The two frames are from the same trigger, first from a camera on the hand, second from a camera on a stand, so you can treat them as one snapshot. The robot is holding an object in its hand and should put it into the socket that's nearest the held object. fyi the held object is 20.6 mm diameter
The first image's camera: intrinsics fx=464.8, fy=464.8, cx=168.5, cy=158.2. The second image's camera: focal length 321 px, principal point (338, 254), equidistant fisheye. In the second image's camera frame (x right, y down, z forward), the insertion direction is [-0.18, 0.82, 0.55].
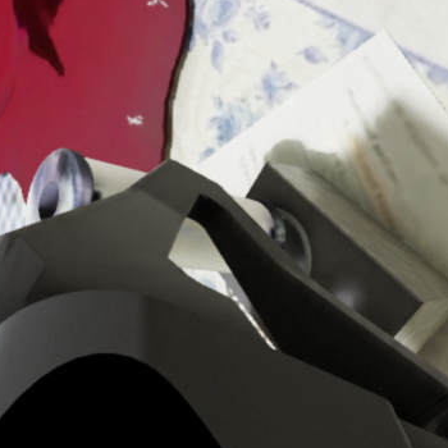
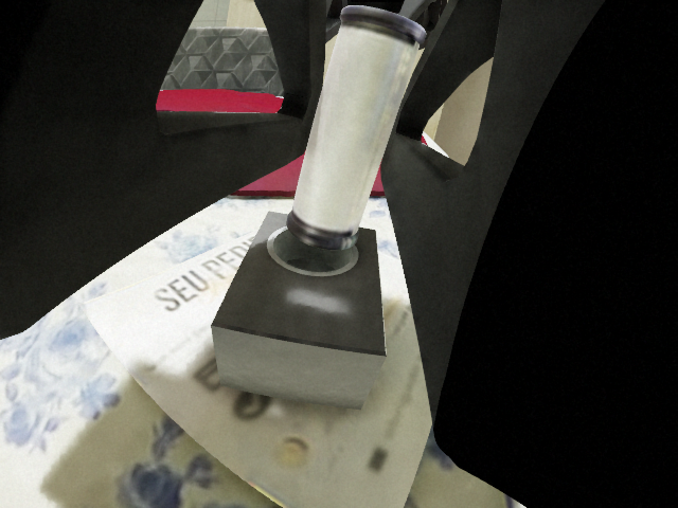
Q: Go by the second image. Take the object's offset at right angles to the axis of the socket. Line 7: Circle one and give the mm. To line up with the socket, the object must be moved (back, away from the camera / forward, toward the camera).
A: Forward, toward the camera, 5 mm
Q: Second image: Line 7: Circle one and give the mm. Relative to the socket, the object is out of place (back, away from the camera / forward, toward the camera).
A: Back, away from the camera, 5 mm
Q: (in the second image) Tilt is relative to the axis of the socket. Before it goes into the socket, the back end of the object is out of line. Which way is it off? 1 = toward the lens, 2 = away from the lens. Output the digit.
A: 2
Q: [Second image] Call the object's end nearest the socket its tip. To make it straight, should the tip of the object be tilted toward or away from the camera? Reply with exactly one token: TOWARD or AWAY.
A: AWAY
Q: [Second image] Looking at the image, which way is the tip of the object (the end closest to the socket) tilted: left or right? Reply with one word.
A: left
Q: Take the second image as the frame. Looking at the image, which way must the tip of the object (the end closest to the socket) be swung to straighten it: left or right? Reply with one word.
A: right
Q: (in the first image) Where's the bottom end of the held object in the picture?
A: (254, 237)
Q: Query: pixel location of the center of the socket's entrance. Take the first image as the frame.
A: (269, 255)
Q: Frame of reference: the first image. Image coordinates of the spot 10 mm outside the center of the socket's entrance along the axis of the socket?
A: (243, 256)
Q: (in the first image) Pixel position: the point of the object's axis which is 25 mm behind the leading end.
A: (184, 225)
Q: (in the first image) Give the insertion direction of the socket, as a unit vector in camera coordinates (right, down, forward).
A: [0.78, 0.12, 0.62]
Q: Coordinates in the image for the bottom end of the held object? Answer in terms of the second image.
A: (321, 231)
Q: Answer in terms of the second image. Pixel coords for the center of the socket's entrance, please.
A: (313, 247)
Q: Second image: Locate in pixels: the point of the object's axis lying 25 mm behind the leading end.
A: (345, 147)
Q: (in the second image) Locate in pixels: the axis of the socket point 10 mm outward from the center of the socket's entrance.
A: (318, 215)
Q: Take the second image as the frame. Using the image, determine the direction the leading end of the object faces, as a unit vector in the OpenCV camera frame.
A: [-0.27, 0.82, 0.50]
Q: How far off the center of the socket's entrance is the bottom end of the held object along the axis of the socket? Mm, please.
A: 2 mm
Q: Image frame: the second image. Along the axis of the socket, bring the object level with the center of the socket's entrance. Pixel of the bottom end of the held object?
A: (320, 238)
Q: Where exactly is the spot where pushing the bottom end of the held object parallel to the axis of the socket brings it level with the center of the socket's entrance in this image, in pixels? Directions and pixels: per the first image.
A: (260, 238)
